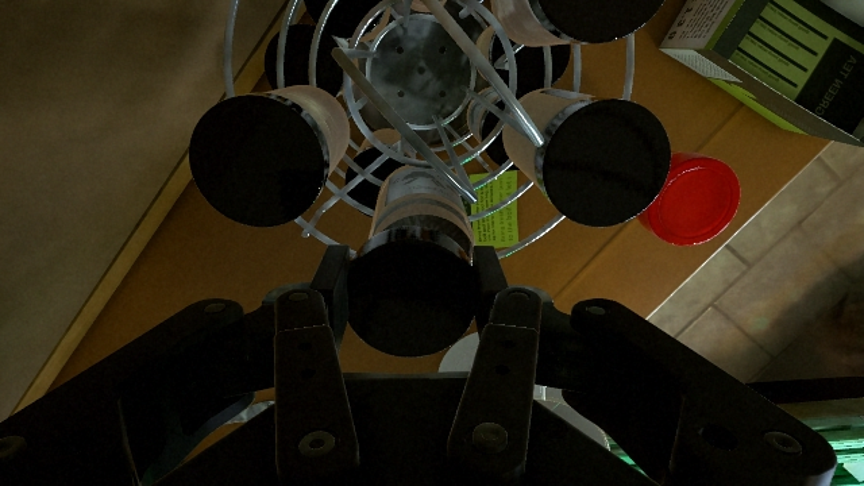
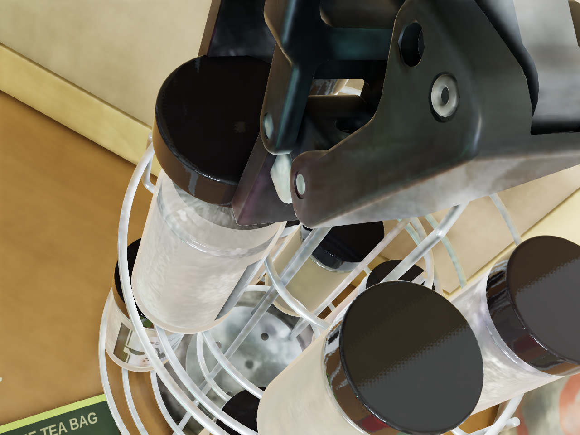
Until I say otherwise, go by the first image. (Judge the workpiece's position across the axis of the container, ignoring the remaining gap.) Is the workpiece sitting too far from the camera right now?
Yes
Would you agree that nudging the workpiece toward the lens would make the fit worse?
No
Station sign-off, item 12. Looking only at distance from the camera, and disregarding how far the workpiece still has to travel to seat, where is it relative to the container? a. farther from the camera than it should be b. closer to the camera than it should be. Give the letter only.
a
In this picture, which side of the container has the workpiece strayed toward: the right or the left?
It has strayed toward the left.
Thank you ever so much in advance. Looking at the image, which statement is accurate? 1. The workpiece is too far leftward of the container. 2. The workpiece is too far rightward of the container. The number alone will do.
1
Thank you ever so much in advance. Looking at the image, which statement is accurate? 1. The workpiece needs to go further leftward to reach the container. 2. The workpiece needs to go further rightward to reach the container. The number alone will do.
2
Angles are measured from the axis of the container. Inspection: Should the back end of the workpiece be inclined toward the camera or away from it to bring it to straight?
The back end should be inclined 4° toward the camera.
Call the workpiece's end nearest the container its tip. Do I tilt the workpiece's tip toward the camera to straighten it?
No.
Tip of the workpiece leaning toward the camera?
Yes
